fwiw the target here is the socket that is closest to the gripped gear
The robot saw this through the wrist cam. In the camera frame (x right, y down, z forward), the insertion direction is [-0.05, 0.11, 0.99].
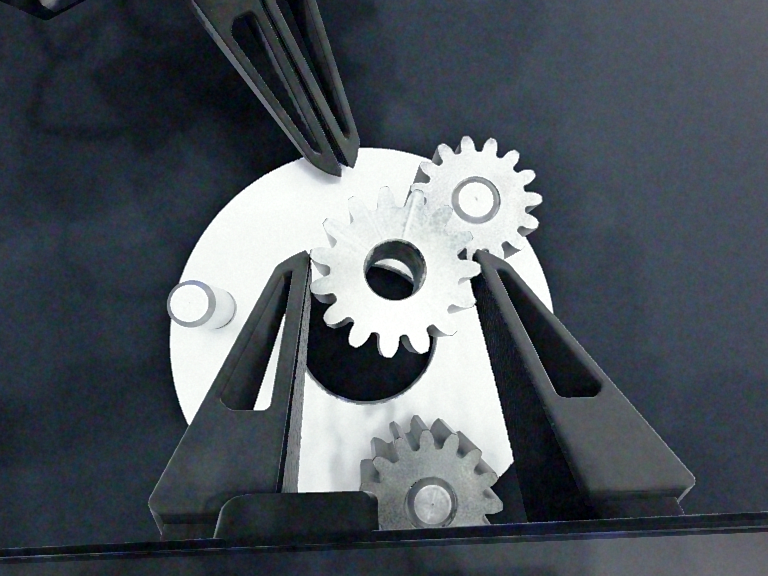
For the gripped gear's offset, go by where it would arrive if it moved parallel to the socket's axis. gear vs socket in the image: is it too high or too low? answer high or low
high
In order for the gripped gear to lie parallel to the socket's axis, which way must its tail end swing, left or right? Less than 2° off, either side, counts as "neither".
neither
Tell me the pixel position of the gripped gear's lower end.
(389, 283)
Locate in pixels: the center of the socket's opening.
(366, 332)
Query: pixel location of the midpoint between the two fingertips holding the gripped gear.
(392, 259)
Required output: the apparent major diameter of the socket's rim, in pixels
142 px
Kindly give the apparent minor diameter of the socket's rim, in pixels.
140 px
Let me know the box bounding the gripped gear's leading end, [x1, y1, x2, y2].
[319, 215, 458, 353]
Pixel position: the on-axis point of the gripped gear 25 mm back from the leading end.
(394, 270)
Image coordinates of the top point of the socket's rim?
(367, 262)
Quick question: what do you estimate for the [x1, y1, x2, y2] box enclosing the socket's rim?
[296, 262, 436, 403]
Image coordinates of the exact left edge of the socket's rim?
(295, 332)
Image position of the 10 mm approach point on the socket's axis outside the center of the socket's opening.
(367, 332)
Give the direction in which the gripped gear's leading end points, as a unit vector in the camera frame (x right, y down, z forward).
[-0.05, 0.12, 0.99]
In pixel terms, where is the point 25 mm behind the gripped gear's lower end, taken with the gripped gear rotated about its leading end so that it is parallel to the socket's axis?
(395, 271)
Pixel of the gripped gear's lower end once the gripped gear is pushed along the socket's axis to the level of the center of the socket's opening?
(384, 292)
